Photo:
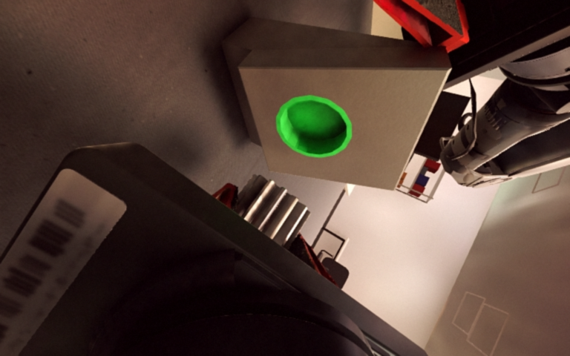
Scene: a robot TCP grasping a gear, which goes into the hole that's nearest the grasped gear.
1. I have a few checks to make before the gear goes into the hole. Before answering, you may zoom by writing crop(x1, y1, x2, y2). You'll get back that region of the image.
crop(190, 80, 400, 290)
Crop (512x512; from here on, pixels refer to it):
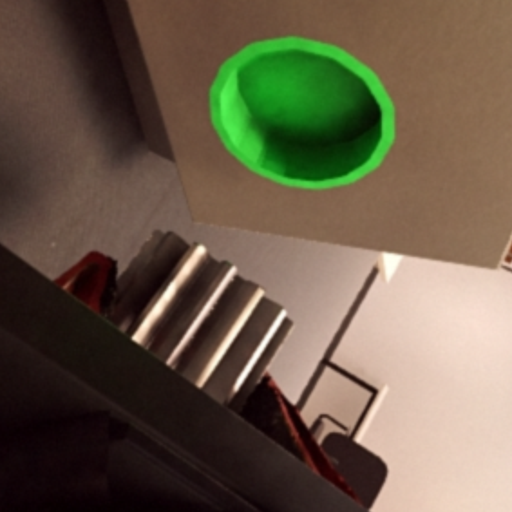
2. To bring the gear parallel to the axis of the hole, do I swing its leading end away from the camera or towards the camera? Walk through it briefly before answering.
If it were straight, the gear would be seen about 61° from end-on
It's seen about 79° from end-on
Its back end leans 79 - 61 = 18° away from the camera, so its leading end points towards the camera
Answer: Away
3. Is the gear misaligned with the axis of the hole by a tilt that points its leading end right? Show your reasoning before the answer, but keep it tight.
Leading end at (222, 280)
20 mm back along its center line: (176, 347)
If it were straight, that would be at (196, 351)
The difference has a component of 20.8 px left
At about 4.22 px/mm, that's 20.8 / 4.22 = 4.9 mm
Its back end leans asin(4.9 / 20) = 14° that way, so its leading end points right
Answer: Yes
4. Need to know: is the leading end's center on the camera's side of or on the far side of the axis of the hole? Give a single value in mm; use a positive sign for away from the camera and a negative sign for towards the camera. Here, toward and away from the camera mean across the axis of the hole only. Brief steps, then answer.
Leading end at (222, 280), hole at (298, 123)
Gap along the axis ≈ 41.4 mm
Pushed straight in, it lands at (265, 166)
Its miss has a component of 52.0 px away from the camera
Scale that way ≈ 2.58 px/mm
Offset = 52.0 / 2.58 = 20.2 mm
Answer: 20.2
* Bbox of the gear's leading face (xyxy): [154, 228, 294, 328]
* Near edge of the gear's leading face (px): (221, 256)
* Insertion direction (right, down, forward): [0.30, -0.77, 0.56]
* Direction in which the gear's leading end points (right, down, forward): [0.56, -0.79, 0.27]
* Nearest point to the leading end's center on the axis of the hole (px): (255, 244)
